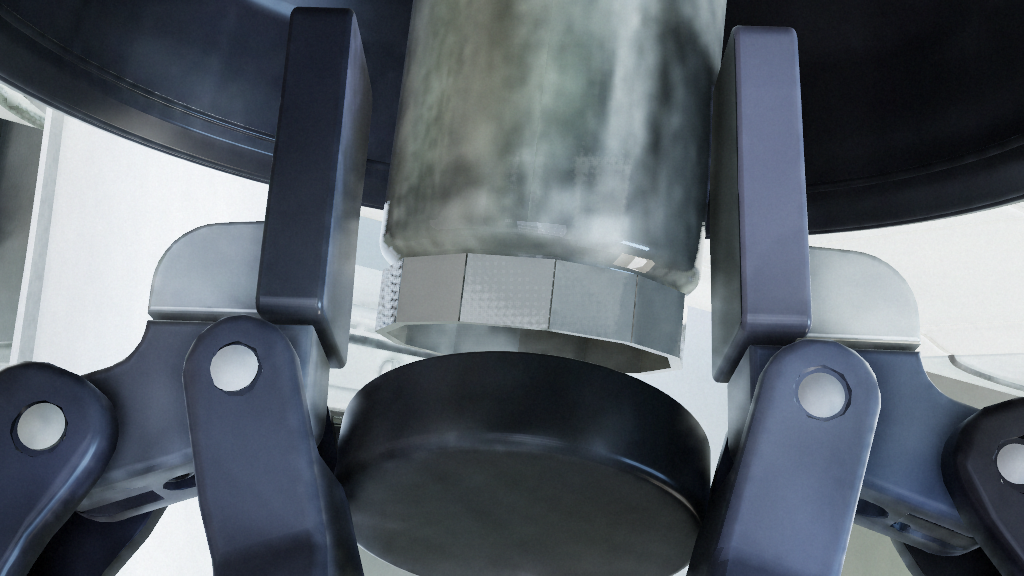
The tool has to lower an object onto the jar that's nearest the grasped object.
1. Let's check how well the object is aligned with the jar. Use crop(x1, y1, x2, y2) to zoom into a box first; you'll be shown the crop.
crop(180, 26, 730, 576)
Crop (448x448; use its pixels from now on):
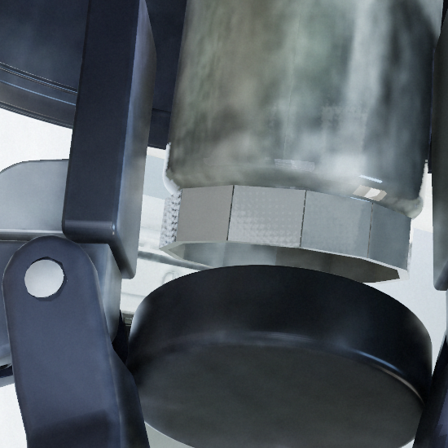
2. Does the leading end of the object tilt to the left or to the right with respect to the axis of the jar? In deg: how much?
Left, 1°
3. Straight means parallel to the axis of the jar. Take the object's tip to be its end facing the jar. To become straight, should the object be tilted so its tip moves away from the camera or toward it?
It should be tilted so its tip moves toward the camera.
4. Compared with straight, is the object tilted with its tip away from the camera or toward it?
It's tilted with its tip away from the camera.
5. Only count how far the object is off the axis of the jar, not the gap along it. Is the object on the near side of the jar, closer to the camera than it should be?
Yes
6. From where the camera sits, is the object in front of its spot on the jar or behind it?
in front
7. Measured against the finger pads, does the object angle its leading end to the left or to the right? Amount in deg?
Right, 3°
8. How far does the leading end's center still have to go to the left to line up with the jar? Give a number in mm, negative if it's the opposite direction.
1
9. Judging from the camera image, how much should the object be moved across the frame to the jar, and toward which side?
1 mm toward the left
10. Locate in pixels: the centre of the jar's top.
(284, 264)
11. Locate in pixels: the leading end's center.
(281, 342)
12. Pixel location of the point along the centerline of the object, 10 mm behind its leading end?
(275, 404)
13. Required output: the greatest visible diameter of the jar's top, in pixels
250 px
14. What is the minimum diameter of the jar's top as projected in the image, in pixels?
34 px
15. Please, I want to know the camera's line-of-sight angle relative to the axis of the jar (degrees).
82°
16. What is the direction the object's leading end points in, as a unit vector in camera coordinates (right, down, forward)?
[0.09, -0.82, 0.56]
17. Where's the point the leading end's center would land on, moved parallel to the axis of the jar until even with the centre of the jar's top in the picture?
(290, 263)
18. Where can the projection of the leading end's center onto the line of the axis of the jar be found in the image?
(276, 342)
